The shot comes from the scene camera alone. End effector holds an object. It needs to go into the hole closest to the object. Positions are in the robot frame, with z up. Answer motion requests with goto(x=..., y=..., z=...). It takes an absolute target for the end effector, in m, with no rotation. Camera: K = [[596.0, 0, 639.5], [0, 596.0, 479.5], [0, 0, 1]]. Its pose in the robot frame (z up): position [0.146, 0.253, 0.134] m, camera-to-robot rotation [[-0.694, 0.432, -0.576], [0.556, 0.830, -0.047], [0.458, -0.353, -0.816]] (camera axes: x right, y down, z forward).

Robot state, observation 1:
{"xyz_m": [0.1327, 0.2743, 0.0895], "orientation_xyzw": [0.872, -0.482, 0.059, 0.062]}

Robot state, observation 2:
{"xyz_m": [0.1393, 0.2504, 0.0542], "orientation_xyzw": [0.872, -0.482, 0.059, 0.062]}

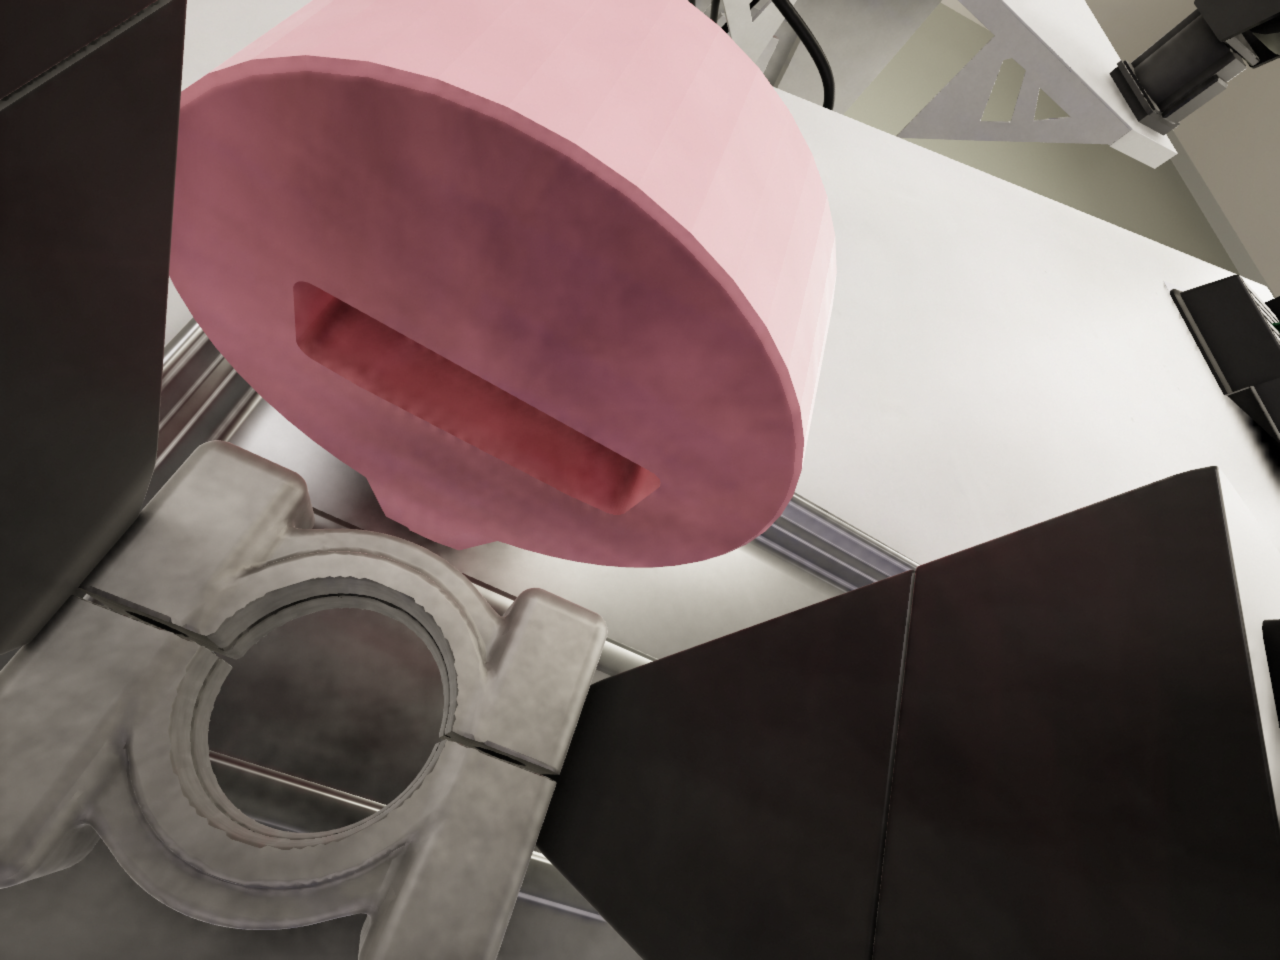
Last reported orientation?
[0.872, -0.482, 0.059, 0.062]
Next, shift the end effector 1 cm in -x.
goto(x=0.1293, y=0.2504, z=0.0542)
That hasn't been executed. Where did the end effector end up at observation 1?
[0.1327, 0.2743, 0.0895]
